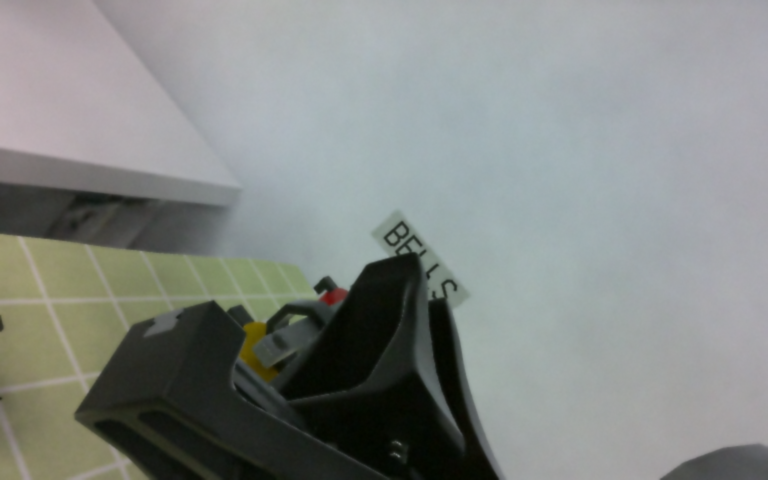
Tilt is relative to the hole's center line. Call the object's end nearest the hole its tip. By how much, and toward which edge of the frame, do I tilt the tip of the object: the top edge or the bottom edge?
15° toward the bottom edge
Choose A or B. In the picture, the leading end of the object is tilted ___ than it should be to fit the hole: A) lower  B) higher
B
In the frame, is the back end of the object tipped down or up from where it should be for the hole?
down
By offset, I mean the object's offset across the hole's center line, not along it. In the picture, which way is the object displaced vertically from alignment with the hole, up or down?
Down
